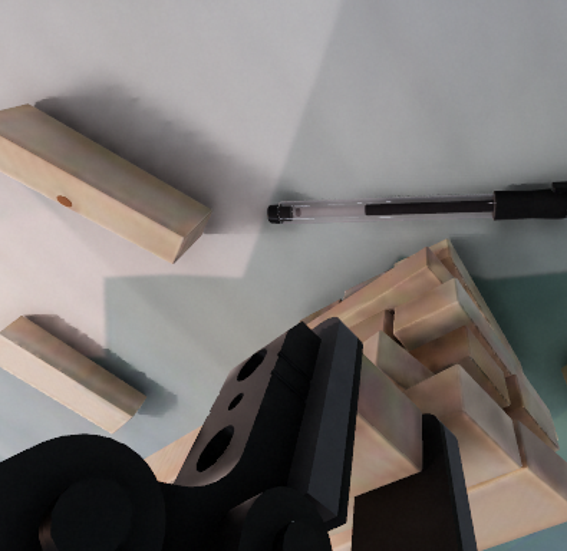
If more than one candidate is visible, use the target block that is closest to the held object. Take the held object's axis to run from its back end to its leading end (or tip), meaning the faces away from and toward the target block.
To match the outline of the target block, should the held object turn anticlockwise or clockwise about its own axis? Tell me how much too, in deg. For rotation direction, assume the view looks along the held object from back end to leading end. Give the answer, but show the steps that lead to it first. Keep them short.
Across its leading end, its midline runs from (227, 408) to (301, 465)
Matched to the target block, that would run from (226, 409) to (302, 465)
So it's rolled about 2° clockwise
Answer: Anticlockwise, 2 deg
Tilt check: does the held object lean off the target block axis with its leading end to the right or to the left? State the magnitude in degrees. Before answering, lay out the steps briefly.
Leading end at (266, 438)
10 mm back along its center line: (252, 476)
If it were straight, that would be at (252, 476)
The difference has a component of 0.1 px to the right
At about 4.5 px/mm, that's 0.1 / 4.5 = 0.0 mm
Its back end leans asin(0.0 / 10) = 0° that way
Answer: 0 deg
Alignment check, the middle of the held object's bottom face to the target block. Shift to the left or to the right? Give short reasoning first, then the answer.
Leading end at (266, 438), target block at (369, 490)
Gap along the axis ≈ 1.0 mm
Pushed straight on, it lands at (267, 435)
Its miss has a component of 111.5 px to the left
Scale that way ≈ 3.95 px/mm
Offset = 111.5 / 3.95 = 28.2 mm
Answer: Right
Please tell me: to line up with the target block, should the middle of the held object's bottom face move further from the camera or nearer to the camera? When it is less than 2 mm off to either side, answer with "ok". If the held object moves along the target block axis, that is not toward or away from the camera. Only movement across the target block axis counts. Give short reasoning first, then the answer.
Leading end at (266, 438), target block at (369, 490)
Gap along the axis ≈ 1.0 mm
Pushed straight on, it lands at (267, 435)
Its miss has a component of 32.6 px nearer to the camera
Scale that way ≈ 2.35 px/mm
Offset = 32.6 / 2.35 = 13.9 mm
Answer: Further
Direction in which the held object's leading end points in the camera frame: [0.10, -0.52, 0.85]
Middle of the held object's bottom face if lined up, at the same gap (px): (369, 494)
